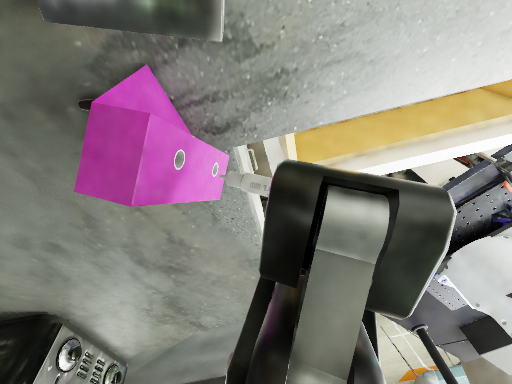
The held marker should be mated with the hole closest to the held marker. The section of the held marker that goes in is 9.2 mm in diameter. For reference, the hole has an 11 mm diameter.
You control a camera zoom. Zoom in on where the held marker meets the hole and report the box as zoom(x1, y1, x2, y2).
zoom(140, 90, 270, 220)
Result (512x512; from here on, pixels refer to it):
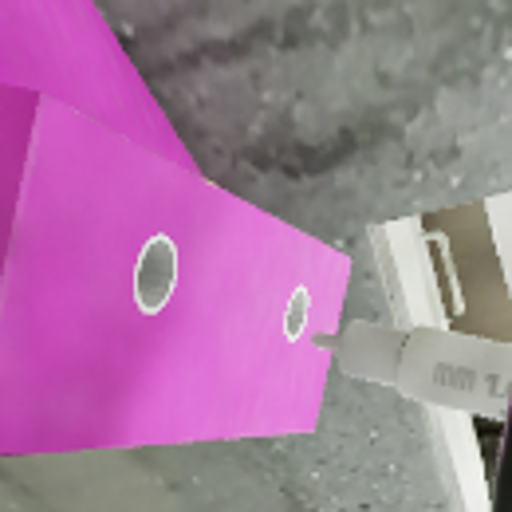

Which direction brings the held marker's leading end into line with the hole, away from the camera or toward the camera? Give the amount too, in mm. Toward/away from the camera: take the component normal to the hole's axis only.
8.4 mm toward

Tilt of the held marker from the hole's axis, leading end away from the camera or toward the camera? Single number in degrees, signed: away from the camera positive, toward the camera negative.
4.5

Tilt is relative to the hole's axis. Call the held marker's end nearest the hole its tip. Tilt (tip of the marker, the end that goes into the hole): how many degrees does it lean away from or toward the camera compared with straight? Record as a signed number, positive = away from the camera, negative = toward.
4.5°
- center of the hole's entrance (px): (156, 274)
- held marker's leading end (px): (312, 338)
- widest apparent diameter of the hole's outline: 69 px
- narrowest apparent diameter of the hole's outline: 35 px
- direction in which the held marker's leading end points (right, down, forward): [-0.94, -0.23, 0.25]
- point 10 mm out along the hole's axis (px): (213, 286)
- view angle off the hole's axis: 61.3°
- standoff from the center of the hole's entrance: 24.8 mm
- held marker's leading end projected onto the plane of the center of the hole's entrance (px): (175, 307)
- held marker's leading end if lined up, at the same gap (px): (300, 306)
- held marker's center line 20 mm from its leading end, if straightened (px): (427, 364)
